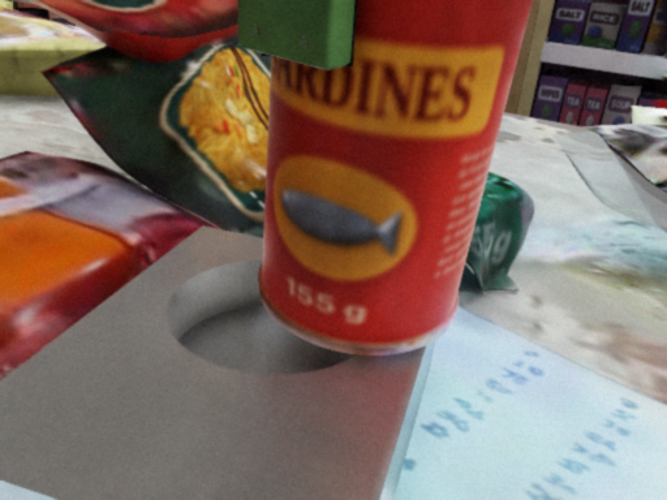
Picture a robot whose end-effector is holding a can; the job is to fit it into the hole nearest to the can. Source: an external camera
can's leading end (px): (357, 287)
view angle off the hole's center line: 58°
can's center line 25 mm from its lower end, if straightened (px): (367, 202)
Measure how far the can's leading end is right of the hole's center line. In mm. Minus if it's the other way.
21.7
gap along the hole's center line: 3.5 mm
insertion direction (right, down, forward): [-0.08, 0.90, 0.44]
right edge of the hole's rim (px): (381, 316)
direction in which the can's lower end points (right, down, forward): [-0.10, 0.83, 0.54]
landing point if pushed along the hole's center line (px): (356, 298)
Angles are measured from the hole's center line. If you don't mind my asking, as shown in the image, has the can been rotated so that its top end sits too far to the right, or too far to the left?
Its top end sits 2° too far to the right.
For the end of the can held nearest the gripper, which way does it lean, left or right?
right
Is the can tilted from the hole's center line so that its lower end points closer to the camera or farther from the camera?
farther
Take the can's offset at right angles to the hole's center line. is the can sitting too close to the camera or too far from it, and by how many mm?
too far from the camera, 8.2 mm
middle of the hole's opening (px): (275, 308)
